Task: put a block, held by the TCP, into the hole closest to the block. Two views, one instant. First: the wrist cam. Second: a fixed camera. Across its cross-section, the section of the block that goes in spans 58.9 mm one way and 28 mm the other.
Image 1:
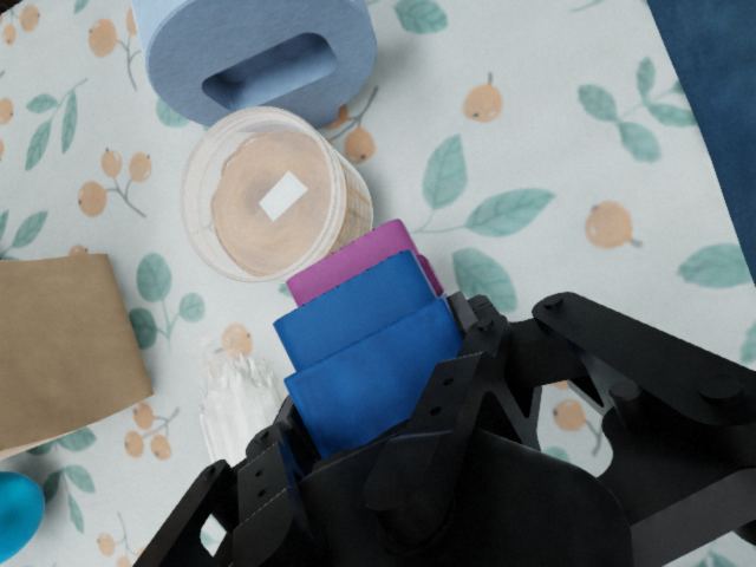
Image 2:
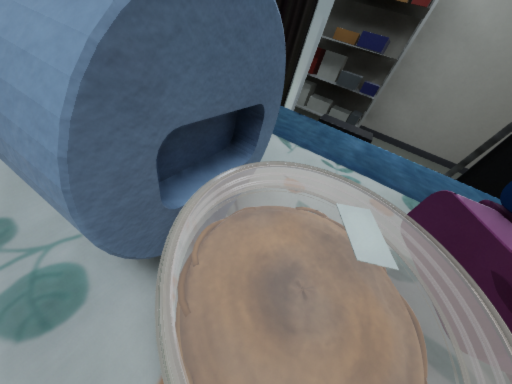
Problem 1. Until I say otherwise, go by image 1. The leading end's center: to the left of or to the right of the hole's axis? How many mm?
right, 12.6 mm

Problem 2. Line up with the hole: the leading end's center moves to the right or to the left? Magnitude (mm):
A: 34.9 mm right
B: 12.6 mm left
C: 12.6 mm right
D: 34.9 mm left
B

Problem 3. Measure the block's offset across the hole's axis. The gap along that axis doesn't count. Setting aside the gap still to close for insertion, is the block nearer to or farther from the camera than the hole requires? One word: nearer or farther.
nearer

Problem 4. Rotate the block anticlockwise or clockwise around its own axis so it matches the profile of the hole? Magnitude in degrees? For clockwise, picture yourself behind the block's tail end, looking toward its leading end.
anticlockwise, 3 deg

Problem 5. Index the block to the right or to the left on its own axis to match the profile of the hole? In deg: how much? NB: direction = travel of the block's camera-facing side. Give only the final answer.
left, 3 deg

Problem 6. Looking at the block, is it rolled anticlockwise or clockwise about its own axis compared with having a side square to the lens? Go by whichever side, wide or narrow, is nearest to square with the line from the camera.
anticlockwise

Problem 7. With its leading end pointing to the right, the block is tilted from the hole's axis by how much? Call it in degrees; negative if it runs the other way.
-12

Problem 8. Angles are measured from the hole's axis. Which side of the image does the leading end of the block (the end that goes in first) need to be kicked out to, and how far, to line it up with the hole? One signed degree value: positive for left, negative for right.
-12°
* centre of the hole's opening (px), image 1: [271, 76]
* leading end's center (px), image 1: [345, 252]
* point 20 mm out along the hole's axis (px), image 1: [281, 115]
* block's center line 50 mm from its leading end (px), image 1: [395, 351]
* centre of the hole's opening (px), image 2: [224, 150]
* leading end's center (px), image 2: [448, 253]
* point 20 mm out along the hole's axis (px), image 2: [263, 172]
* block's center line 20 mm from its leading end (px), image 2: [504, 277]
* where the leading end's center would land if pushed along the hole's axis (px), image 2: [240, 144]
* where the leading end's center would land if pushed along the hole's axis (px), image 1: [296, 66]

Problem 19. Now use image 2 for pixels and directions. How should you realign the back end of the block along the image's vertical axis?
Tilt it down

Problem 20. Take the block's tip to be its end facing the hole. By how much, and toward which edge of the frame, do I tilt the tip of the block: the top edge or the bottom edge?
5° toward the top edge
